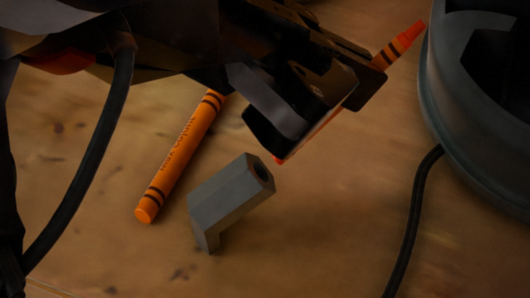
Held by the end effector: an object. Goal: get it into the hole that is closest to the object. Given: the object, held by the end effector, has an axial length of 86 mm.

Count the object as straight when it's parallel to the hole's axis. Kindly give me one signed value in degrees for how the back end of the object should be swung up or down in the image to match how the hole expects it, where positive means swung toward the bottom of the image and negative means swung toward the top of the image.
+6°
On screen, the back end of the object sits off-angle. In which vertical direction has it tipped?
Up
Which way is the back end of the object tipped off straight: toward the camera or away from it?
The back end is tipped away from the camera.
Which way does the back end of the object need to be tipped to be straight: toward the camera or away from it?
The back end needs to be tipped toward the camera.
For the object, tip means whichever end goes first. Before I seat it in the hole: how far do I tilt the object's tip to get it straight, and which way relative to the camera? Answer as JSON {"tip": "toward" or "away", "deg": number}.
{"tip": "away", "deg": 6}
